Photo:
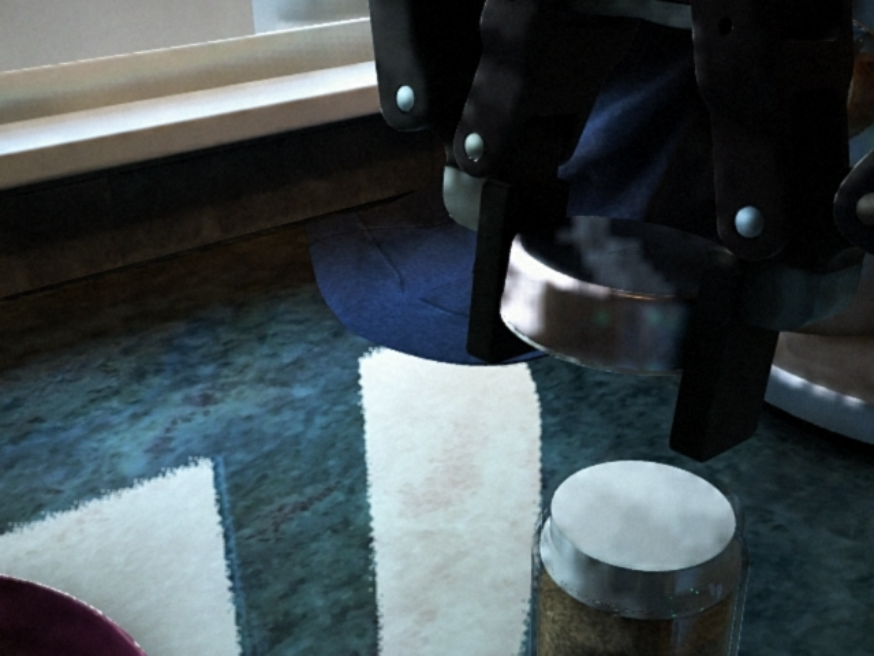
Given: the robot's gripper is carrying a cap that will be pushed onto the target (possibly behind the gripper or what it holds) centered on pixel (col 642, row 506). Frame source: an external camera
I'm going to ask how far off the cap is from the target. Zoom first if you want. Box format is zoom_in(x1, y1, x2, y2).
zoom_in(330, 156, 830, 656)
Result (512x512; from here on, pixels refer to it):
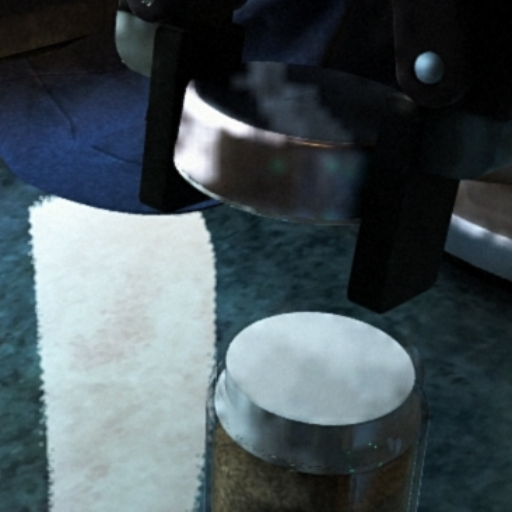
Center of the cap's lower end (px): (291, 172)
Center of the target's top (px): (319, 359)
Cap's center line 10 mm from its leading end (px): (301, 122)
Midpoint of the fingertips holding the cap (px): (276, 256)
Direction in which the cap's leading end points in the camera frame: [-0.10, 0.91, 0.41]
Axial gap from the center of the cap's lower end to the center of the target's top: 37.7 mm
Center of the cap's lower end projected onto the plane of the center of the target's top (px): (283, 338)
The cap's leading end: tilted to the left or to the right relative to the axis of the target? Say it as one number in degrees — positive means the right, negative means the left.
-7
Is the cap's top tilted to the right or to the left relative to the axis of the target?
Right
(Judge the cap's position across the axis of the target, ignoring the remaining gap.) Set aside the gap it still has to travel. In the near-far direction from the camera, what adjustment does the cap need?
Move it nearer the camera.
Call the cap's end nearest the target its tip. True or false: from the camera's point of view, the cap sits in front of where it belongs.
False
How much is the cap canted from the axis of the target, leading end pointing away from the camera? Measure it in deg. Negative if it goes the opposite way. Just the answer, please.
-4
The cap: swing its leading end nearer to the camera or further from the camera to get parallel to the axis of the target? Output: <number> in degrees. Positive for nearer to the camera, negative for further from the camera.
-4
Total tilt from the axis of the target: 8°
